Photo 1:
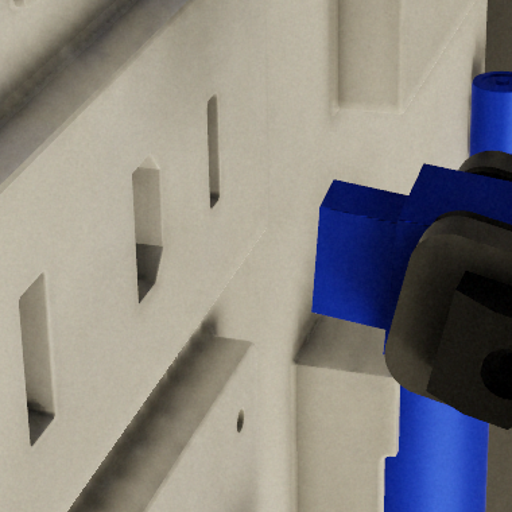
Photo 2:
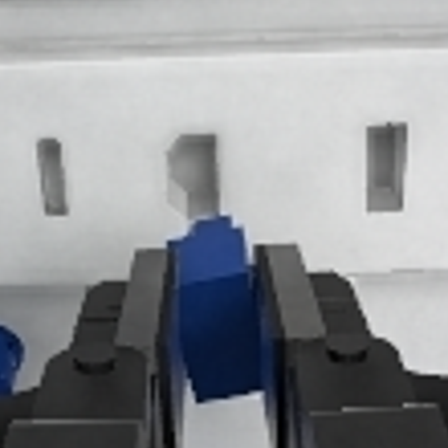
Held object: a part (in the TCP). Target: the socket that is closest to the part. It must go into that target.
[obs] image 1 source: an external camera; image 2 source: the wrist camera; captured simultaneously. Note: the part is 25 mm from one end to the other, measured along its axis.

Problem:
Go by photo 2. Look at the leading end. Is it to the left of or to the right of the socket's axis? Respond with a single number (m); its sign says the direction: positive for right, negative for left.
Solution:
0.0044
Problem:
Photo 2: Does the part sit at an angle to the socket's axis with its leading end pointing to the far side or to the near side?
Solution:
Far side
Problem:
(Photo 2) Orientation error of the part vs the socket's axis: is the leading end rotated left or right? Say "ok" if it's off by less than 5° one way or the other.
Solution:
ok
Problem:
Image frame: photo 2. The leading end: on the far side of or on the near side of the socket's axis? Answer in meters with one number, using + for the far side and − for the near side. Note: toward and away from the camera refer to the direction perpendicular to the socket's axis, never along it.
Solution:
0.0024
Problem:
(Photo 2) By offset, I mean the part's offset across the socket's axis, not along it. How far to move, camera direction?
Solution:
2.4 mm toward the camera.
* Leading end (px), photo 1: (324, 241)
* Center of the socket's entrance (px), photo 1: (149, 223)
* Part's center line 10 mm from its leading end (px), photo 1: (403, 259)
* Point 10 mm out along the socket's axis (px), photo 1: (222, 232)
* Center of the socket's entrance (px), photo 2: (191, 178)
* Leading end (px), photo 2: (217, 262)
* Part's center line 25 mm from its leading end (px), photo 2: (220, 339)
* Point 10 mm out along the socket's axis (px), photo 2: (191, 205)
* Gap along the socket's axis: 0.0249 m
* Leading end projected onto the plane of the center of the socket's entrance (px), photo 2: (214, 189)
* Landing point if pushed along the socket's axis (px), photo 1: (137, 220)
